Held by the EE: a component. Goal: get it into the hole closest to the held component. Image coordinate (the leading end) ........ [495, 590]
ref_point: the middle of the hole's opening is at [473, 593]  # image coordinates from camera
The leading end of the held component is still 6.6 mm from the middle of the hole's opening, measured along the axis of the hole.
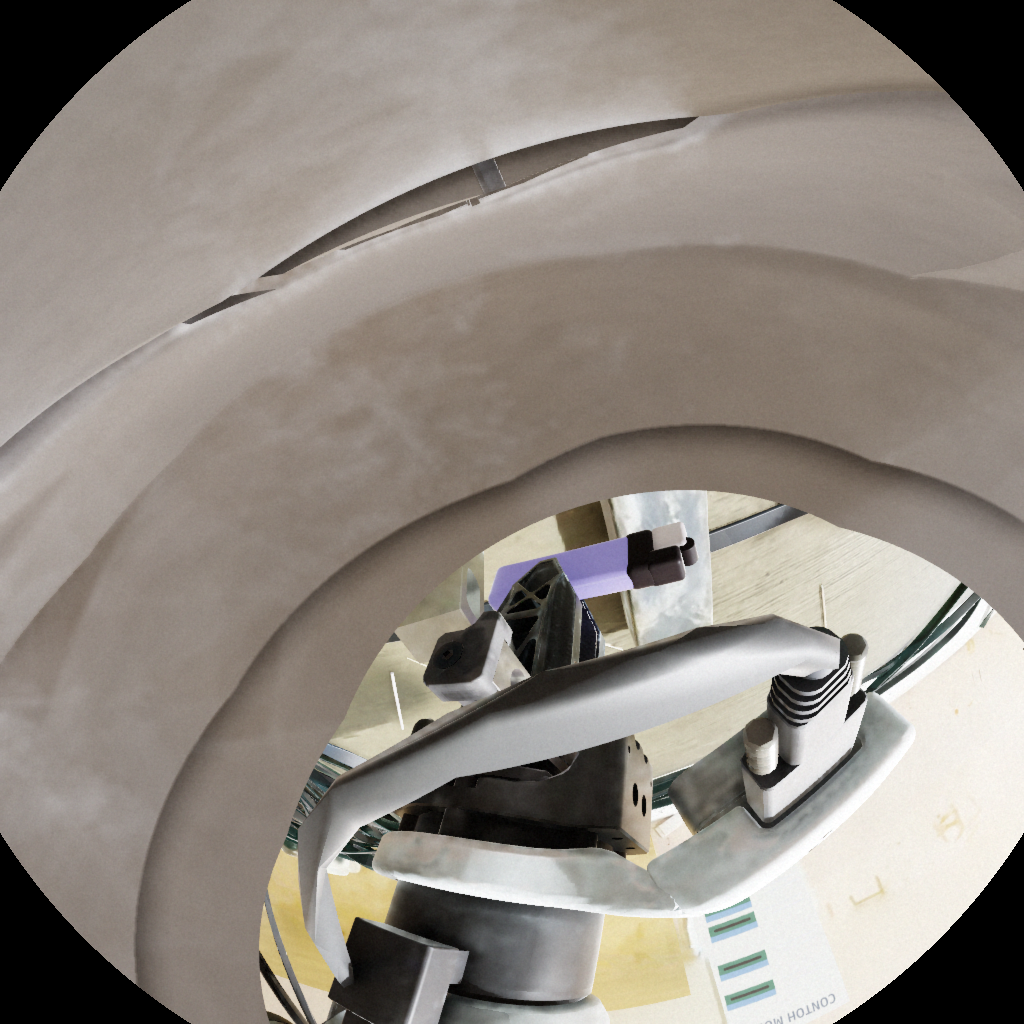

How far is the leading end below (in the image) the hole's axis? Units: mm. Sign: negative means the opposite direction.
+2
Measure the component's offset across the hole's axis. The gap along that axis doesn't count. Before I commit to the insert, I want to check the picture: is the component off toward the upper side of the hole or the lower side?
It's off toward the lower side in the picture.
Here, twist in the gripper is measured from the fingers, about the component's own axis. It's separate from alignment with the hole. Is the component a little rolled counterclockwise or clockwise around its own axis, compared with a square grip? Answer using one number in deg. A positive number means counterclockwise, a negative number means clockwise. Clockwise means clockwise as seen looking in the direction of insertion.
+2
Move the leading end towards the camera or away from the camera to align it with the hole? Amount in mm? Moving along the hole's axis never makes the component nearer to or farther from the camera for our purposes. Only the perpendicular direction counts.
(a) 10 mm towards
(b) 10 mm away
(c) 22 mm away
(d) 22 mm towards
a
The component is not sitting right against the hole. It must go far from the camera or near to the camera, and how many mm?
Near to the camera, by 10 mm.
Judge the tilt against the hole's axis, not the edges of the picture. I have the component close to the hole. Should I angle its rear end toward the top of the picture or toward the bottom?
Top
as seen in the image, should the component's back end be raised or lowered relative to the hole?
it should be raised.
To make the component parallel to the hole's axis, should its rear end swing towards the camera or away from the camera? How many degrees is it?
away, 16 degrees
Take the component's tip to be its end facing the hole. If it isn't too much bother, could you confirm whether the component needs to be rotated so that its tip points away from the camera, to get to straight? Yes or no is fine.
No
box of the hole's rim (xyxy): [466, 568, 479, 619]
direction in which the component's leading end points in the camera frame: [-0.87, 0.25, 0.41]
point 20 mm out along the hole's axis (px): [520, 577]
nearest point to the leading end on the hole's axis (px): [488, 588]
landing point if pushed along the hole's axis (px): [480, 595]
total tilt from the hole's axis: 18 degrees
